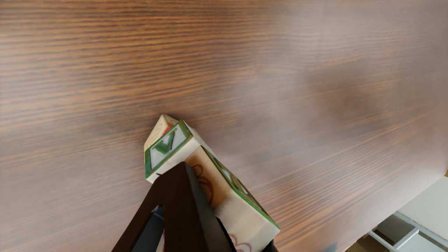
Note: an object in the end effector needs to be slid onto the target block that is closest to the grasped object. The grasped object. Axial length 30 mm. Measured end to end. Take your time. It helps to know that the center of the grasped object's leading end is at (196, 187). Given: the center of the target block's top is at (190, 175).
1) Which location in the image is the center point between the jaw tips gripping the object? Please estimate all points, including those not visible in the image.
(207, 194)

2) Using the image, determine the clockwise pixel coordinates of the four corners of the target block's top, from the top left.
(144, 180), (193, 136), (228, 171), (188, 209)

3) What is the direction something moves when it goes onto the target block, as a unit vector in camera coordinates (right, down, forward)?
[-0.40, -0.32, 0.86]

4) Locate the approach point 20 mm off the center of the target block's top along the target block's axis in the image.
(202, 202)

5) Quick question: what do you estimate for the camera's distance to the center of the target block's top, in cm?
9.4 cm

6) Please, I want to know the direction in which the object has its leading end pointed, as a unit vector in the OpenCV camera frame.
[-0.42, -0.32, 0.85]

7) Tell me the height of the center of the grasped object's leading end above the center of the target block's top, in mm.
13.2 mm

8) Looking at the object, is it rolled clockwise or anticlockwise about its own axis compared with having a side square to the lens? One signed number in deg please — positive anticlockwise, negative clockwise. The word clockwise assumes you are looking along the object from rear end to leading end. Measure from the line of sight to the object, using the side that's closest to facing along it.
22

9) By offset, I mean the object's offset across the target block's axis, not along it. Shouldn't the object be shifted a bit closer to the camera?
No
